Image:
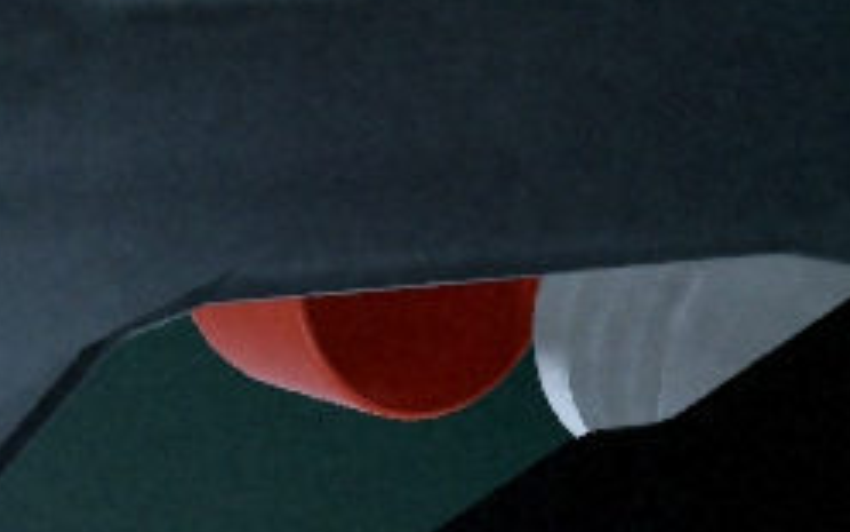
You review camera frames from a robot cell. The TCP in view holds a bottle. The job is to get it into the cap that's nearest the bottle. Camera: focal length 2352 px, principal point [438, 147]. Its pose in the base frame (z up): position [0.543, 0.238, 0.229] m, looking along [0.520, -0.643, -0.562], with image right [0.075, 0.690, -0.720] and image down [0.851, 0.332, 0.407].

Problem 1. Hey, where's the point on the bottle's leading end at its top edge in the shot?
[686, 152]
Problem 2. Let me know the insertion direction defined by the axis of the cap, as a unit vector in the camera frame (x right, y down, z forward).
[-0.64, -0.08, 0.76]
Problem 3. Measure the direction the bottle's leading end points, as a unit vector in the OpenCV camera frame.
[-0.56, -0.21, 0.80]
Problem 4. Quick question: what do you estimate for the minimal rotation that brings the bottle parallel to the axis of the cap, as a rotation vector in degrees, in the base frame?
[-7, -2, 5]
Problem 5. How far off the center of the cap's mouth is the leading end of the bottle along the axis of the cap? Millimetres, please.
15.3 mm
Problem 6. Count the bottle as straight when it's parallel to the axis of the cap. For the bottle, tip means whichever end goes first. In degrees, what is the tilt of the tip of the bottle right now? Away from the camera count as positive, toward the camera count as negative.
+4°
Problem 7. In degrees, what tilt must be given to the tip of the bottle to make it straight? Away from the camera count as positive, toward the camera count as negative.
-4°
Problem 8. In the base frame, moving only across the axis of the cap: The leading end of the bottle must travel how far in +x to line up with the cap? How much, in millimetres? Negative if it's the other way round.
-6.0
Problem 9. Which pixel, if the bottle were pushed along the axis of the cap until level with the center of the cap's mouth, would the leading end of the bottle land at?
[515, 273]
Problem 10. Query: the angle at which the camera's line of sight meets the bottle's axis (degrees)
43 deg
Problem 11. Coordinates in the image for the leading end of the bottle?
[645, 298]
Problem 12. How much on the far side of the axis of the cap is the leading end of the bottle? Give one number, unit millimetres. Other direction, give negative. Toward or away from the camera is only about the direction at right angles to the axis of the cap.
9.3
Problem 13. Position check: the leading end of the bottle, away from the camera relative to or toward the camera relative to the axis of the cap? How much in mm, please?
Away, 9.3 mm
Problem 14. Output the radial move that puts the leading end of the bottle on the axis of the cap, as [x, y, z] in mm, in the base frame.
[-6.0, -1.7, 7.0]
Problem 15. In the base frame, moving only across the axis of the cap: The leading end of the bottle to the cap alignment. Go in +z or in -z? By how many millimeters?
+z, 7.0 mm
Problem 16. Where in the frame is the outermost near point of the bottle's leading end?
[529, 275]
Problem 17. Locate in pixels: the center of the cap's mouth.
[435, 243]
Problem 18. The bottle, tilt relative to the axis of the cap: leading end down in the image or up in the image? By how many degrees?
Up, 8 deg
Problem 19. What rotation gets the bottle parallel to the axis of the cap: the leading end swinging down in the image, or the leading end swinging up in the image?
Down
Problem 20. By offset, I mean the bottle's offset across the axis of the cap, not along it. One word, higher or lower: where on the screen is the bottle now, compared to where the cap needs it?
lower
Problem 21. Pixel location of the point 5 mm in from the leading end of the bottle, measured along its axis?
[686, 315]
